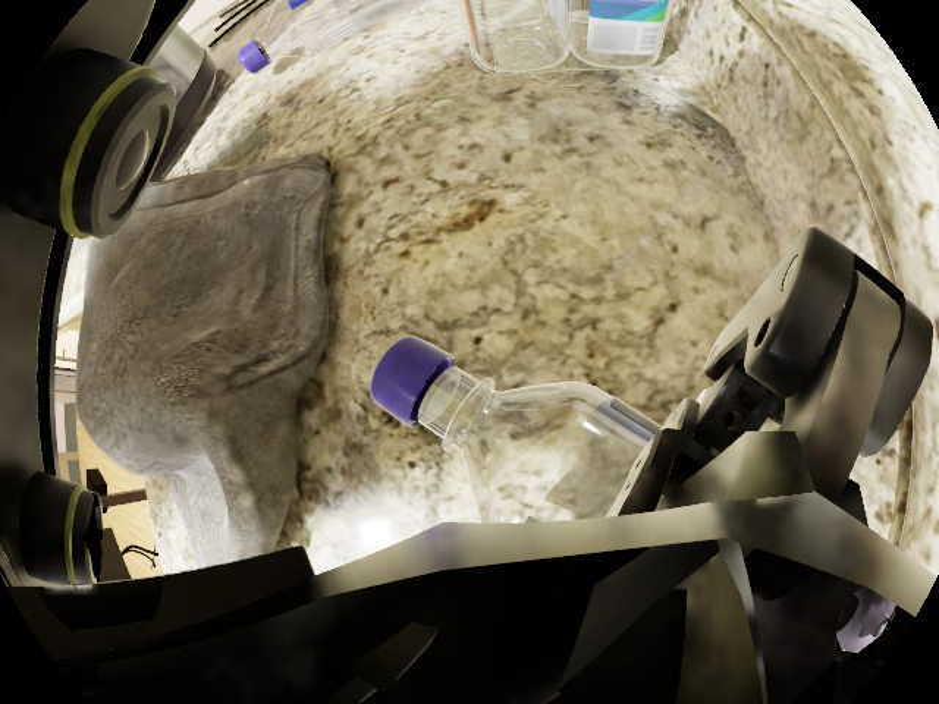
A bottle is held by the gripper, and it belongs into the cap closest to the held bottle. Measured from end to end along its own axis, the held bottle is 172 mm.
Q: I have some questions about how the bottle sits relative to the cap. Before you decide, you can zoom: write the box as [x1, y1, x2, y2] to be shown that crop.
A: [310, 310, 590, 590]
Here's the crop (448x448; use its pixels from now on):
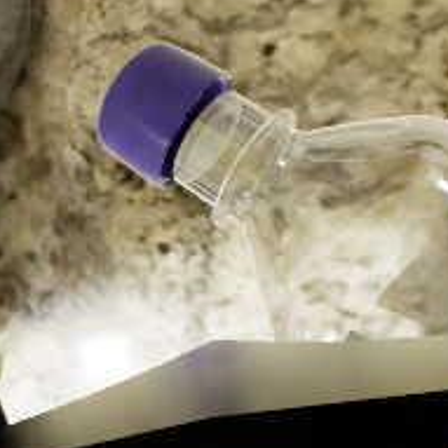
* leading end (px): (206, 137)
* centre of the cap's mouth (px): (196, 132)
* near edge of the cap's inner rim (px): (182, 123)
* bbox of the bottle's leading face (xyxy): [172, 91, 238, 181]
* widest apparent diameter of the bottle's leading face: 107 px
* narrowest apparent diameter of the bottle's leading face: 35 px
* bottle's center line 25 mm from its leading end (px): (294, 193)
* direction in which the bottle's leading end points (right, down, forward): [-0.82, -0.48, 0.32]
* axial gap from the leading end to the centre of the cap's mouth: 2.4 mm
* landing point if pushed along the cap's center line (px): (198, 132)
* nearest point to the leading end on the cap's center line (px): (204, 137)

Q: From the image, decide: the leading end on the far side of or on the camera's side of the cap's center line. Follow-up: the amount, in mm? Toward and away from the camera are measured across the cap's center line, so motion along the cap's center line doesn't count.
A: Hard to tell from this view: probably between 4.0 mm to the camera's side and 6.0 mm to the far side. A closer look or another angle would help.

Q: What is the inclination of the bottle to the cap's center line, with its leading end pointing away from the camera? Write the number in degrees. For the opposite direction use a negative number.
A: 6.5

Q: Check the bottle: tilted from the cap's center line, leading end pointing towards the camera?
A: no
